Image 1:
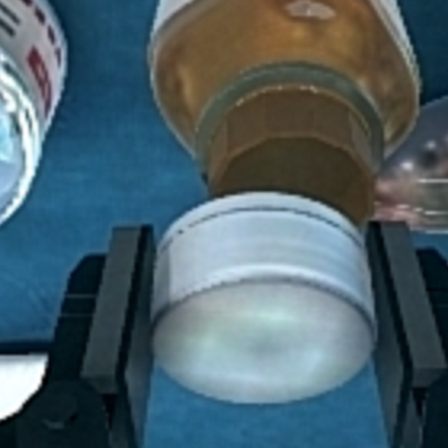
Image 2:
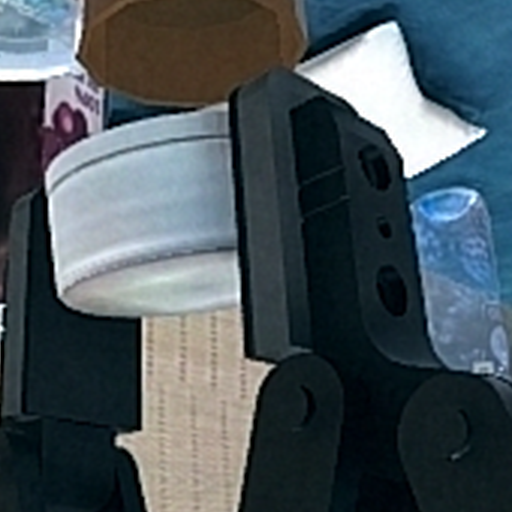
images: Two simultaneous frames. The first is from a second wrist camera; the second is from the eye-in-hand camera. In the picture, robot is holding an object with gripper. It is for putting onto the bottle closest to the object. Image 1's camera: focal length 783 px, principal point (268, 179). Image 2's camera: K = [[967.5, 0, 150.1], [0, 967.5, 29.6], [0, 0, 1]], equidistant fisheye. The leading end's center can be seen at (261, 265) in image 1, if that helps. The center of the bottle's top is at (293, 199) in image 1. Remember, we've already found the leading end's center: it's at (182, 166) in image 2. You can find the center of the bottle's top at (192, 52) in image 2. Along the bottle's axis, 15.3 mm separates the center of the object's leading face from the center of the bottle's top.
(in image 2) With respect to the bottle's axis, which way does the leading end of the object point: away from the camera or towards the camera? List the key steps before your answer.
If it were straight, the object would be seen about 65° from end-on
It's seen about 70° from end-on
Its tail end leans 70 - 65 = 5° away from the camera, so its leading end points towards the camera
Answer: Towards
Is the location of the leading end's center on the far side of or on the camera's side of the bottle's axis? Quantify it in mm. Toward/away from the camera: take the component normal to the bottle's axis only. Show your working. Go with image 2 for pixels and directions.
Image 2: leading end at (182, 166), bottle at (192, 52)
Image 1: leading end at (261, 265), bottle at (293, 199)
Let g be the gap along the axis, d the offset away from image 2's camera, and s the offset to the right in image 2
s ≈ -2.0 mm
In image 2 it looks 16.9 mm out along the axis: 0.85 g + 0.52 d = 16.9
In image 1 it looks -6.7 mm across the axis (right is positive): -0.74 d + 0.67 s = -6.7
Solving: g = 15.5 mm, d = 7.2 mm
Answer: 7.2 mm to the far side
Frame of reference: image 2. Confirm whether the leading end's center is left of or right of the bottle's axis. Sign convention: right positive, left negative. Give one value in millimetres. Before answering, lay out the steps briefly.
Leading end at (182, 166), bottle at (192, 52)
Gap along the axis ≈ 15.3 mm
Pushed straight on, it lands at (180, 77)
Its miss has a component of 12.8 px left
Scale that way ≈ 6.52 px/mm
Offset = 12.8 / 6.52 = 2.0 mm
Answer: -2.0
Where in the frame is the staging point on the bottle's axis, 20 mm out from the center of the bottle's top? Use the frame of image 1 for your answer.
(296, 267)
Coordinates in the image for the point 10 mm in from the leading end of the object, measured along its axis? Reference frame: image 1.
(262, 308)
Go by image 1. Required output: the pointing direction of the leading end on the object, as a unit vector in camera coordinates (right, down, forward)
[-0.02, -0.71, 0.71]
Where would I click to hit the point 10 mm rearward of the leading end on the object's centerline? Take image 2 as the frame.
(191, 230)
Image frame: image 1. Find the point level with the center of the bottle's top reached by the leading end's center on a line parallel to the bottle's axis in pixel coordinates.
(261, 214)
